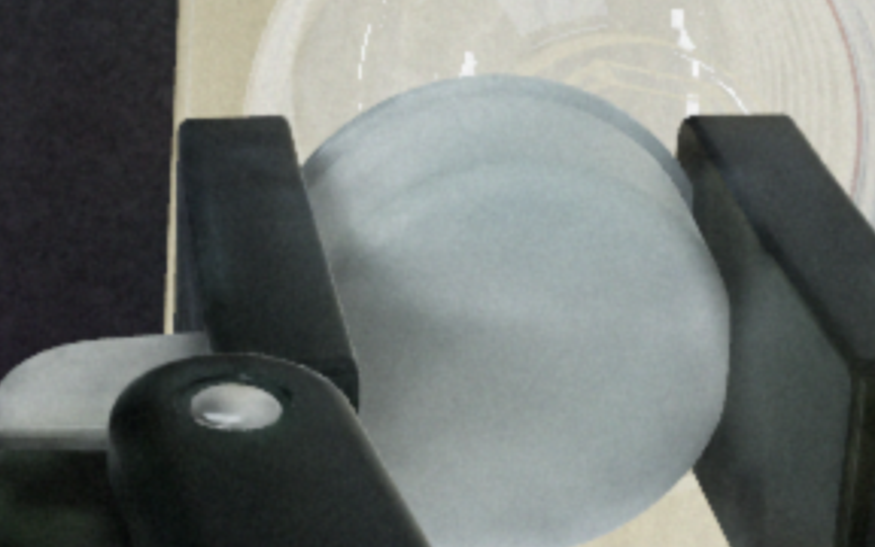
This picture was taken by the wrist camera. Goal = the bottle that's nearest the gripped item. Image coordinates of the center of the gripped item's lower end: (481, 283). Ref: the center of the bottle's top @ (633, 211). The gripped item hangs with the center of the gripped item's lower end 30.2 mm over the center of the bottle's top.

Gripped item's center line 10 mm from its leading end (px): (509, 356)
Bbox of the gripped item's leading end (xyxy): [255, 72, 708, 481]
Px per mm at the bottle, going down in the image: 13.3
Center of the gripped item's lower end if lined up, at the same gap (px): (677, 258)
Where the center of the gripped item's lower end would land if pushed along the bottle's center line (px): (466, 232)

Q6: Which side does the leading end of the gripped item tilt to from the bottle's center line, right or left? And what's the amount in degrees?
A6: Left, 8°

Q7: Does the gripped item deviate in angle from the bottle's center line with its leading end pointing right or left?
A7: Left

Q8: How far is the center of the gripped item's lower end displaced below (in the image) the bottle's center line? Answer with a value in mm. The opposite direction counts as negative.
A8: 2

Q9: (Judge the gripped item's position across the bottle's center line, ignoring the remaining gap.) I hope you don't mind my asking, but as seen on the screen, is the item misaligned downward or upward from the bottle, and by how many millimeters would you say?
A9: Downward, 2 mm

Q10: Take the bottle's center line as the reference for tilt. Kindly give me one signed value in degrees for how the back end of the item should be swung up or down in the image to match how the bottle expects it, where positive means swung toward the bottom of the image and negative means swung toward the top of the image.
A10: -19°
